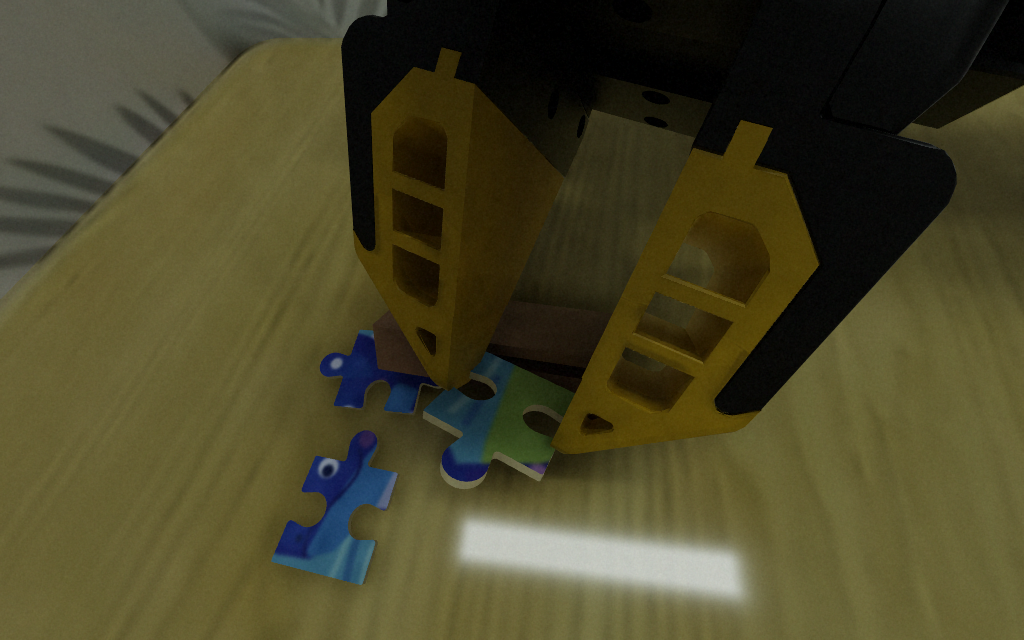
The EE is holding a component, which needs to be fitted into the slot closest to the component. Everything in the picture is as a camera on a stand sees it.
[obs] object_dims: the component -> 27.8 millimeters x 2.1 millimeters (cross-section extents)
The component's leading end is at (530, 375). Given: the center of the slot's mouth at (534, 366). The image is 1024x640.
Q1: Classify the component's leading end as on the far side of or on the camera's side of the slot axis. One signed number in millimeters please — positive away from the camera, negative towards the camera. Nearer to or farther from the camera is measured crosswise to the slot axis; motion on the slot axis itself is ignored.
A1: 0.2
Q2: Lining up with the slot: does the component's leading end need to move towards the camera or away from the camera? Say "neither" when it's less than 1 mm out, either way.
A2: neither
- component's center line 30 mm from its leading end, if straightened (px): (506, 460)
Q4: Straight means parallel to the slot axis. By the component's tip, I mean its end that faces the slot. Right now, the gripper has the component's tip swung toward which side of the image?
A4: Right
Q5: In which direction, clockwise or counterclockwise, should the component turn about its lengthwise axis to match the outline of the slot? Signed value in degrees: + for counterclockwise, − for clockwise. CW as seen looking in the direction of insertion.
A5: 11.2
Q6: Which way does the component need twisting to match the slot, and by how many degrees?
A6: Counterclockwise, 11.2°
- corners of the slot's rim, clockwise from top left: (483, 352), (589, 368), (588, 379), (483, 363)
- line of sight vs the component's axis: 36.5°
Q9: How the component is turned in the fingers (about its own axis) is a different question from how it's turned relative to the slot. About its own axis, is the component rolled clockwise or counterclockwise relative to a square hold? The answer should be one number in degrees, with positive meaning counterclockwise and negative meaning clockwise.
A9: 0.2
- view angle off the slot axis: 33.6°
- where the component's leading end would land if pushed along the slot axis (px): (533, 366)
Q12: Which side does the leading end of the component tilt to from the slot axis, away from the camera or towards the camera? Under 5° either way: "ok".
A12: ok
